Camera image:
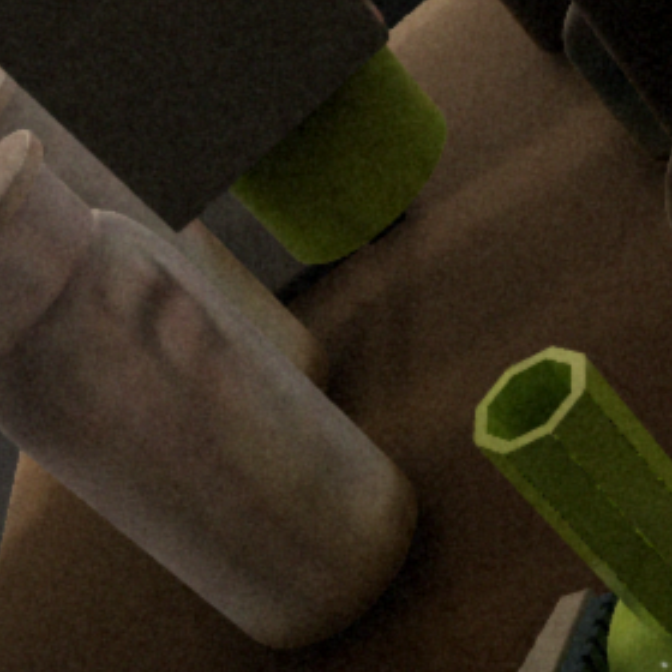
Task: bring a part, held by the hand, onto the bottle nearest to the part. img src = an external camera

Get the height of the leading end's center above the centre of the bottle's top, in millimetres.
27 mm

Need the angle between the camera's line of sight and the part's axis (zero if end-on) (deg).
68 degrees

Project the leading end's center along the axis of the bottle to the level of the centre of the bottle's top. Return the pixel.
(543, 387)

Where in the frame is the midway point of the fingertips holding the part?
(240, 39)

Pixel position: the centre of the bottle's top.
(527, 399)

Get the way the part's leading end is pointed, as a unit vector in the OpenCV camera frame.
[0.69, 0.54, 0.49]

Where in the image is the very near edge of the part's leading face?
(398, 221)

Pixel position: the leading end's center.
(371, 192)

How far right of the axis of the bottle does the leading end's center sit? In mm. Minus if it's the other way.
2

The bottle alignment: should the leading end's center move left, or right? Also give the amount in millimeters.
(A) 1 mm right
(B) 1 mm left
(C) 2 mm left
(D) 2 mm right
C
